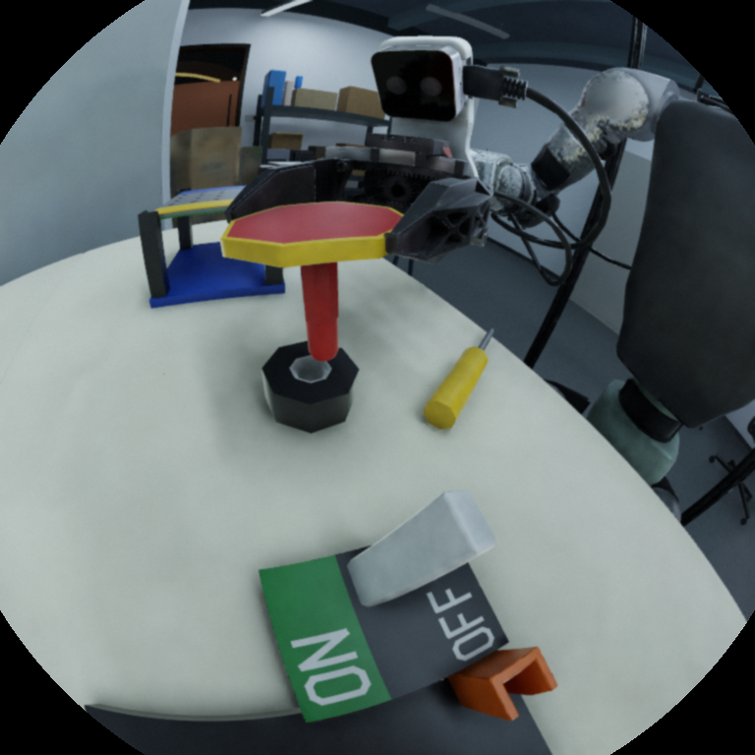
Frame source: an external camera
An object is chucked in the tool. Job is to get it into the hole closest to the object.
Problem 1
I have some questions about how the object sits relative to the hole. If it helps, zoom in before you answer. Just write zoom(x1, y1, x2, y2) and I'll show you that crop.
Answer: zoom(210, 270, 390, 450)
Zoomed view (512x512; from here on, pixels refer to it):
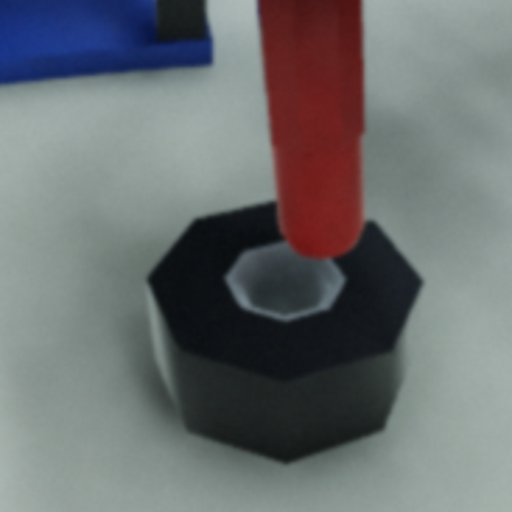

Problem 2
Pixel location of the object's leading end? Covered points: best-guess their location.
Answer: x=323, y=237

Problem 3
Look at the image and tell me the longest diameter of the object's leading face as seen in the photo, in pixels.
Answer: 77 px

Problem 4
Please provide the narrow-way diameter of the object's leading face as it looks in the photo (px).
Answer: 47 px

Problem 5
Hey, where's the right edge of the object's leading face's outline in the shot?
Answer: x=361, y=236

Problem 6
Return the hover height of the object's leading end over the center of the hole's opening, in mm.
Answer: 14 mm

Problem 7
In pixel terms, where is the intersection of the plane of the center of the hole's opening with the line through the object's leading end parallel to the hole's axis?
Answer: x=319, y=305

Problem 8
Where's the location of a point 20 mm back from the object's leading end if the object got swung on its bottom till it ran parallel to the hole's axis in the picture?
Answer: x=331, y=124

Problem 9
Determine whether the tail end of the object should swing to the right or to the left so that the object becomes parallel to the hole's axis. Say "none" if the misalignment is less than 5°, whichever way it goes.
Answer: Right

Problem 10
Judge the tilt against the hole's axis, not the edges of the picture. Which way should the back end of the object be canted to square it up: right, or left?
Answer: It should be canted right.

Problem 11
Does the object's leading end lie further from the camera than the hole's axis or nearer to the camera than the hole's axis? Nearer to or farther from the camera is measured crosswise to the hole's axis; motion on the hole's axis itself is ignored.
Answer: Nearer

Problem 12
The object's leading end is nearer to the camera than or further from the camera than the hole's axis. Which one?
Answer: Nearer

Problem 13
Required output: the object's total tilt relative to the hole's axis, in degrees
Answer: 6.4°
